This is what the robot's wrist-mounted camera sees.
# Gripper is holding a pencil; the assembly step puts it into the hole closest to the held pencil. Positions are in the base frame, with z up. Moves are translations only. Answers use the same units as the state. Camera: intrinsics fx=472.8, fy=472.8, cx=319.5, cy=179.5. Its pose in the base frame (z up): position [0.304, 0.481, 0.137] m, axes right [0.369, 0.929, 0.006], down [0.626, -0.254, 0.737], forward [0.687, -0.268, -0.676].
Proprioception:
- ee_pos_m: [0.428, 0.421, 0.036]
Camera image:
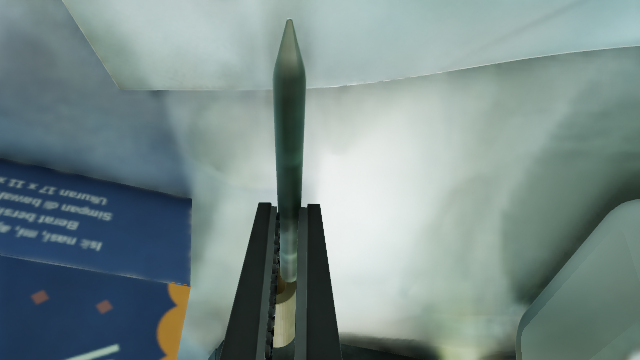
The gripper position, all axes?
[0.428, 0.421, 0.036]
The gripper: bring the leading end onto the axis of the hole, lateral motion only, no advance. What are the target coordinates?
[0.425, 0.415, 0.041]
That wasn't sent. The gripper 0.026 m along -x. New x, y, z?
[0.402, 0.421, 0.036]
